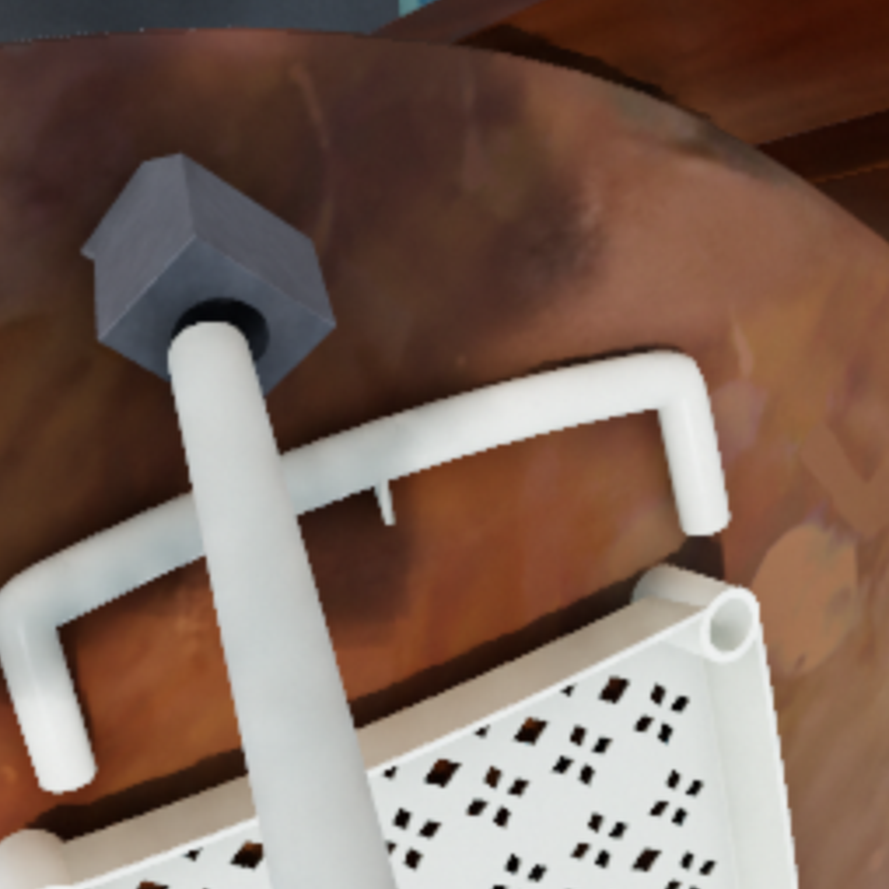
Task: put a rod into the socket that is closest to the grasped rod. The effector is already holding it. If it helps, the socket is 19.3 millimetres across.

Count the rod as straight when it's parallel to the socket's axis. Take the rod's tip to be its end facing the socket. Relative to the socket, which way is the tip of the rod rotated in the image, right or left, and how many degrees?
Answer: Left, 3 degrees
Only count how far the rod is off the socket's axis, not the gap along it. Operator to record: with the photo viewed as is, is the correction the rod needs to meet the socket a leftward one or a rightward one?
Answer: Rightward
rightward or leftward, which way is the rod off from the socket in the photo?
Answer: leftward
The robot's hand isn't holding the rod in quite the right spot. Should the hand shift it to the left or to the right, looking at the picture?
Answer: It should shift it to the right.
